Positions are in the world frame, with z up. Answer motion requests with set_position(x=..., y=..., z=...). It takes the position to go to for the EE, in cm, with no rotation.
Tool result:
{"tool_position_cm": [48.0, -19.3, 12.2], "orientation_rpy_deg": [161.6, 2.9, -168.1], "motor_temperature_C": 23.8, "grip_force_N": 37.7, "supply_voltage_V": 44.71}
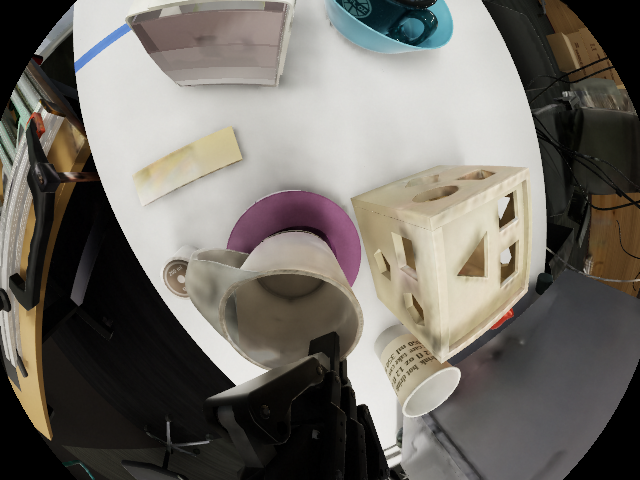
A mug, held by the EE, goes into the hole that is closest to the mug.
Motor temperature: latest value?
23.8 C
